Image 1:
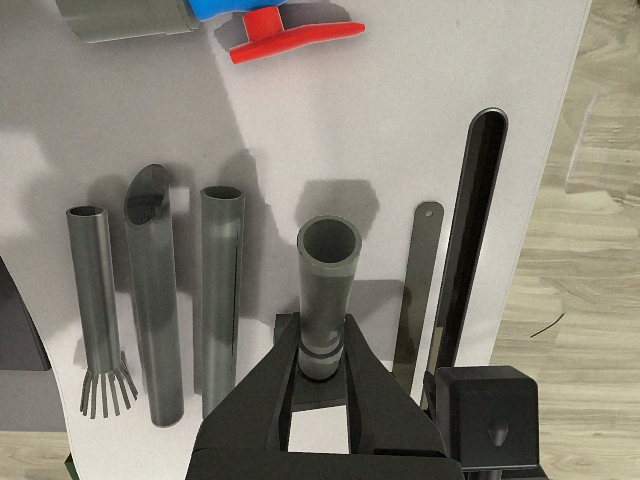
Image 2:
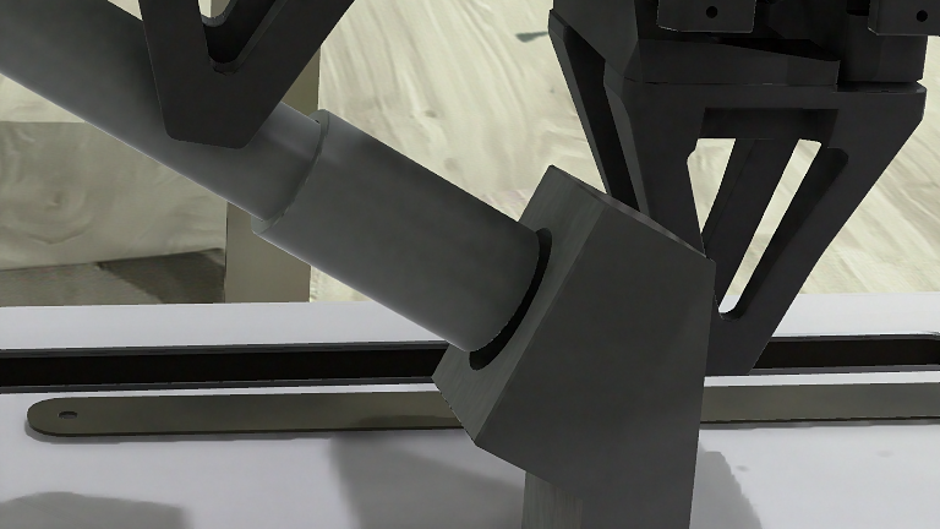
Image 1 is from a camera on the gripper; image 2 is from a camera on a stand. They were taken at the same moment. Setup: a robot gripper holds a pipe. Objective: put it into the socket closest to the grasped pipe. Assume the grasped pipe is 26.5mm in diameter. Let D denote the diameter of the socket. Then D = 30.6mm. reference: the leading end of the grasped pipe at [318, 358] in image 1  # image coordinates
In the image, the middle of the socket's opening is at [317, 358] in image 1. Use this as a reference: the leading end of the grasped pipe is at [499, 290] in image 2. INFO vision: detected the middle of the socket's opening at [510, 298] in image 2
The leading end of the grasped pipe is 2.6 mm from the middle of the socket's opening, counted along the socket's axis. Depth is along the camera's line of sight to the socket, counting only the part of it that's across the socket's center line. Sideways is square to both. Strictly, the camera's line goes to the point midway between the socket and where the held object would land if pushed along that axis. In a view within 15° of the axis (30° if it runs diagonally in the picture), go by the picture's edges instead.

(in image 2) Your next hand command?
Swing the pipe's rear end 7° further from the camera, pivoting on its leading end. Then push it straight in.

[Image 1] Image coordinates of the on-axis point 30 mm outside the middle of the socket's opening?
[324, 342]

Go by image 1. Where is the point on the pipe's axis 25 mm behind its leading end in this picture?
[319, 346]

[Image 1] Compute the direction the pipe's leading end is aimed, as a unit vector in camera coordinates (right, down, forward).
[-0.03, 0.55, 0.83]

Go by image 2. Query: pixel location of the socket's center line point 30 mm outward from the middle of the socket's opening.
[374, 227]

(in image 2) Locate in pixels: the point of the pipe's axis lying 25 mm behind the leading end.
[391, 229]

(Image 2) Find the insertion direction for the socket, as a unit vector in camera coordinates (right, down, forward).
[0.86, 0.45, 0.24]

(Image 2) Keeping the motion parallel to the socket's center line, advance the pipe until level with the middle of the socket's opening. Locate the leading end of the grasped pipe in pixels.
[510, 297]

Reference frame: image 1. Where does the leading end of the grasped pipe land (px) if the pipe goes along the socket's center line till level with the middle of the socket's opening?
[318, 359]

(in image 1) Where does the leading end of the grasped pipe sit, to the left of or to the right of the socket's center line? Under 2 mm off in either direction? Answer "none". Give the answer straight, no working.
none
